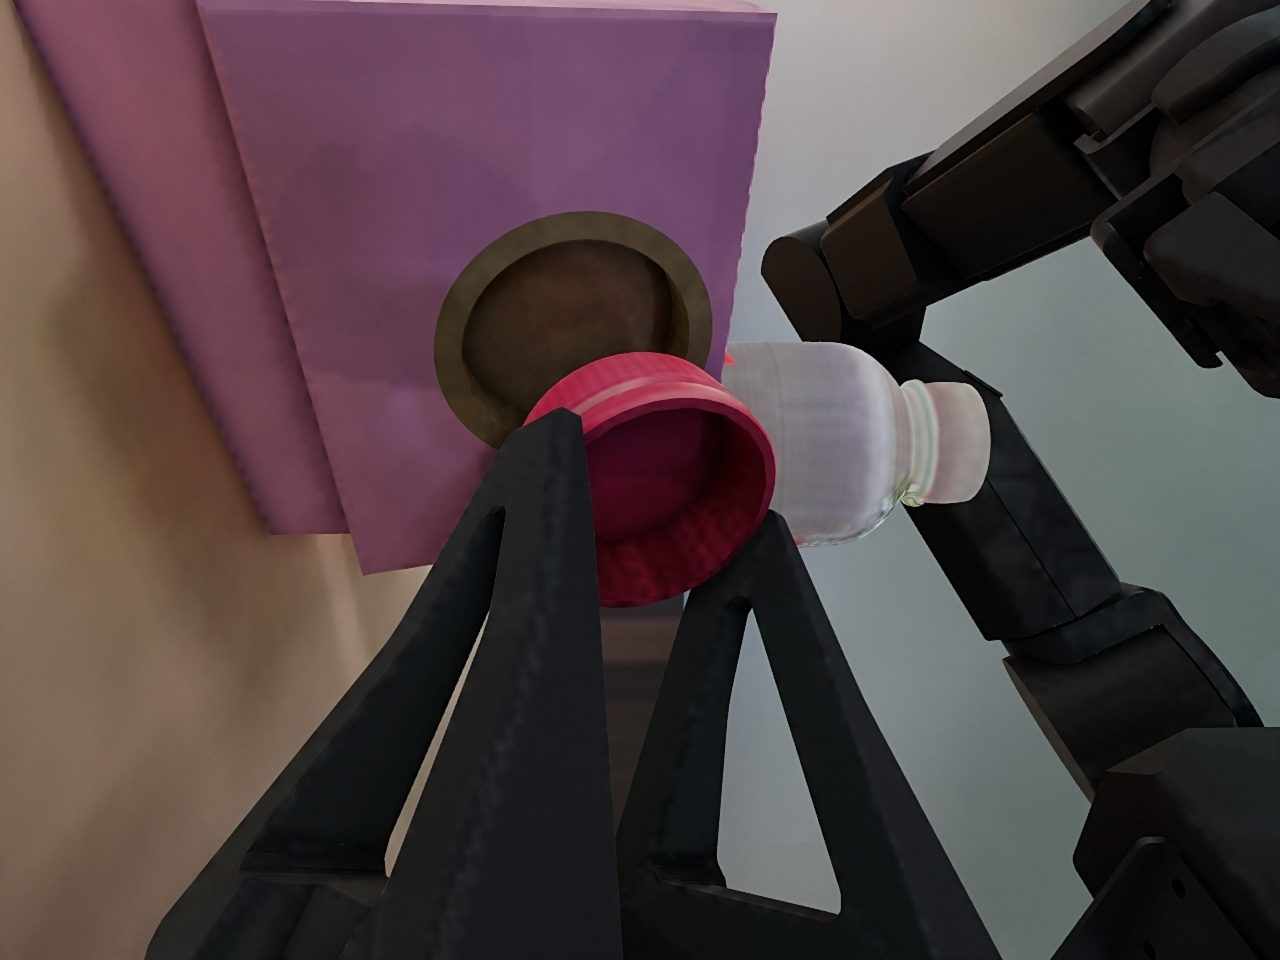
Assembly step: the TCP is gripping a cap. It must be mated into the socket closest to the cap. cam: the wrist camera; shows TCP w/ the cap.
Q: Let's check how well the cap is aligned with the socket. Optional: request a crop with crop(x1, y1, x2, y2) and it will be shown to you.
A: crop(340, 170, 840, 670)
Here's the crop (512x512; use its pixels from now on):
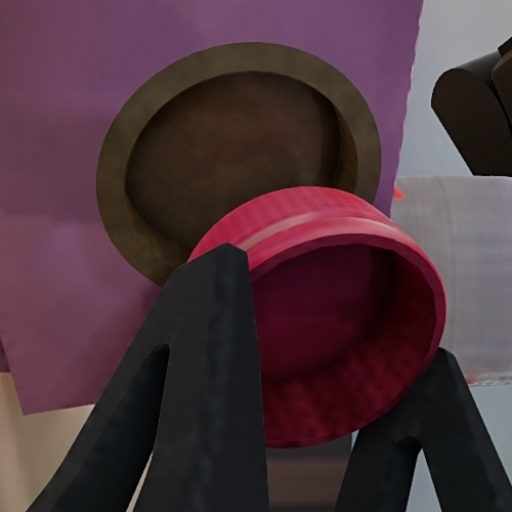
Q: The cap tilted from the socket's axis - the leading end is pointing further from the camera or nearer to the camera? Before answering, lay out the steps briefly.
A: Leading end at [288, 287]
10 mm back along its center line: [308, 321]
If it were straight, that would be at [304, 325]
The difference has a component of 1.6 px nearer to the camera
At about 4.48 px/mm, that's 1.6 / 4.48 = 0.4 mm
Its tail end leans asin(0.4 / 10) = 2° that way, so its leading end points further from the camera
Final answer: further
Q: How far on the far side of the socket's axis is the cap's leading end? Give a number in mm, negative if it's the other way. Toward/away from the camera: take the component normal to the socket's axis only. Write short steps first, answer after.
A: Leading end at [288, 287], socket at [245, 187]
Gap along the axis ≈ 18.0 mm
Pushed straight in, it lands at [264, 230]
Its miss has a component of 47.2 px further from the camera
Scale that way ≈ 4.56 px/mm
Offset = 47.2 / 4.56 = 10.4 mm
Final answer: 10.4
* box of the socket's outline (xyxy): [124, 70, 357, 282]
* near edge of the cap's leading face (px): [249, 195]
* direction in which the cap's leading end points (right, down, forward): [-0.33, -0.58, 0.75]
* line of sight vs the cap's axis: 39°
